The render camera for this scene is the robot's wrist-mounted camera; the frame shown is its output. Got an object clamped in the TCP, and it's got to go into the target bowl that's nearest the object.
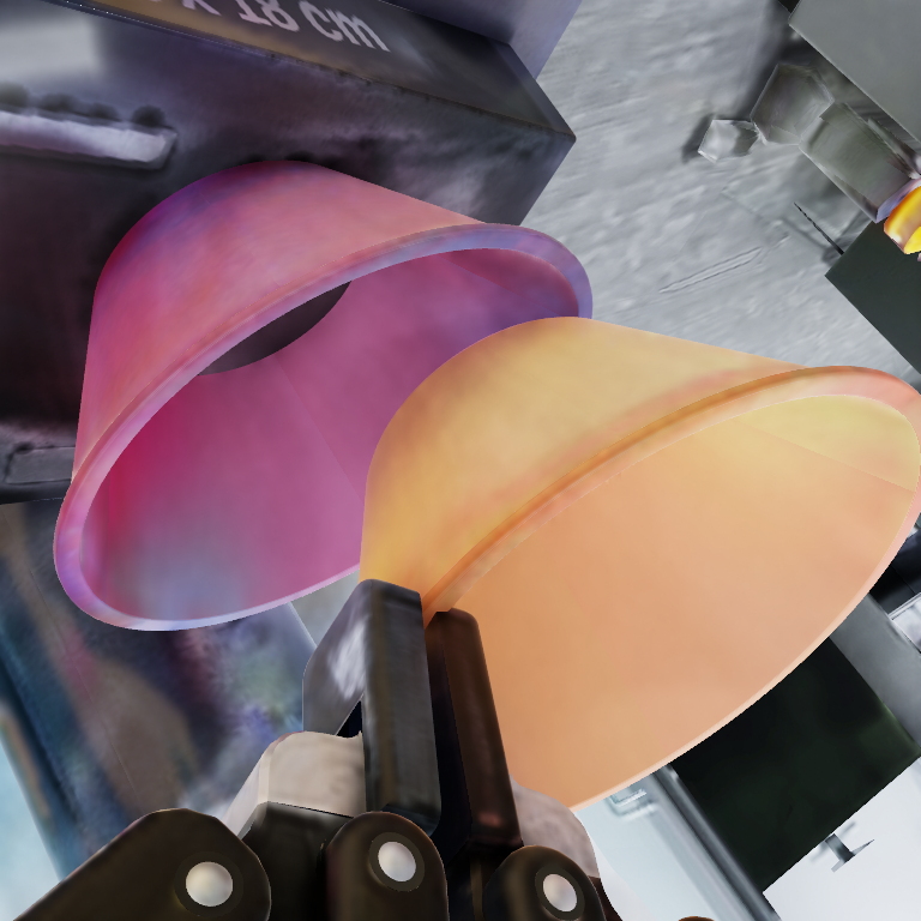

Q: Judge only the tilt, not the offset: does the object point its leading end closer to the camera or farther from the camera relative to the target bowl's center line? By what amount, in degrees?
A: Farther, 15 degrees
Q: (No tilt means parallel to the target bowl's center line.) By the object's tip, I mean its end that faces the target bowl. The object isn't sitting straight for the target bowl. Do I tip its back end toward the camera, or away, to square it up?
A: Away
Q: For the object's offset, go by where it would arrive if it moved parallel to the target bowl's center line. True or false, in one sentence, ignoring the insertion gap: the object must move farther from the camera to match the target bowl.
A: False, it must not move farther from the camera.
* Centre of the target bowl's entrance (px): [352, 457]
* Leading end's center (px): [503, 438]
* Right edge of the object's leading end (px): [628, 354]
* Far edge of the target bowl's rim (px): [418, 527]
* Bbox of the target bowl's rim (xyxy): [83, 248, 575, 619]
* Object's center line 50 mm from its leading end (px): [637, 619]
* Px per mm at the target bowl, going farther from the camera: 2.2
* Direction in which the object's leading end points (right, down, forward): [-0.45, -0.66, 0.60]
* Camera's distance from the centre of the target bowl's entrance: 20.4 cm
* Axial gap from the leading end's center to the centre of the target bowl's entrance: 12.6 mm
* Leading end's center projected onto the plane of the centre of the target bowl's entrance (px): [471, 394]
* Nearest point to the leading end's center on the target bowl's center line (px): [383, 504]
